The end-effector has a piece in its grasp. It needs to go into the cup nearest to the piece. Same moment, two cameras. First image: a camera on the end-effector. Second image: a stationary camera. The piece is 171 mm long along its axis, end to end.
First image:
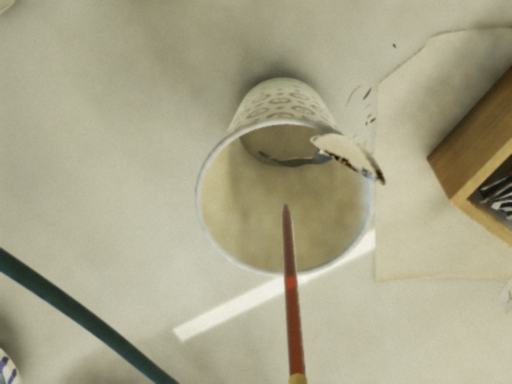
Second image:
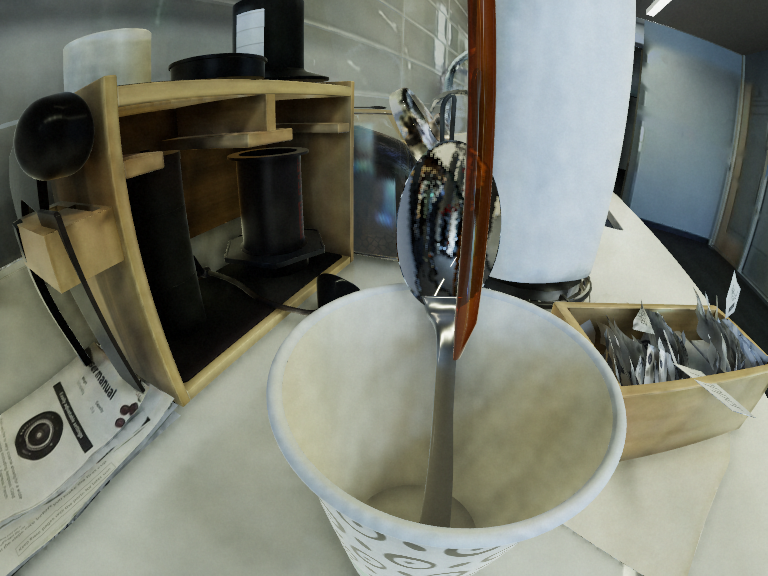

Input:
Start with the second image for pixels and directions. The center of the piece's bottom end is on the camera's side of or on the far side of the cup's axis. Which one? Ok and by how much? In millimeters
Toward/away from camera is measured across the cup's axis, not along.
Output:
0 mm
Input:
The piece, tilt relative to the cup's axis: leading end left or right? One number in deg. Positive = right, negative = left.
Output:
3
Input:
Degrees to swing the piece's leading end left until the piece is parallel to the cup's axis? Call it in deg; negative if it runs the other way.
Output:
3
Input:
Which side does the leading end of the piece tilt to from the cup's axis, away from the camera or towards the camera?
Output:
towards
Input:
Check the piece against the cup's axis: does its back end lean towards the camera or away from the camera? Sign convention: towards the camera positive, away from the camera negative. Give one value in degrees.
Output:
-3
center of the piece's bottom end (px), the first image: (285, 205)
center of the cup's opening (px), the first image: (285, 203)
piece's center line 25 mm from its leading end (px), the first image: (287, 228)
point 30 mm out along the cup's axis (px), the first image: (286, 236)
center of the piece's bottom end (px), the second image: (457, 358)
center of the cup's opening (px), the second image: (455, 365)
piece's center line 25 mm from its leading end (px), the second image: (468, 258)
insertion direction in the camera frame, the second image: [-0.03, 0.88, 0.48]
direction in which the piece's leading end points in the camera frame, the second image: [0.00, 0.91, 0.42]
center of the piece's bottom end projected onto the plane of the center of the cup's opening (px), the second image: (456, 364)
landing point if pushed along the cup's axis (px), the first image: (285, 203)
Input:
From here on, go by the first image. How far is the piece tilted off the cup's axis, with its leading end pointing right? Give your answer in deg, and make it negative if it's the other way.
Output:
-1
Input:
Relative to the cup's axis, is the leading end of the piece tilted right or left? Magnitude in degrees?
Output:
1 degree left
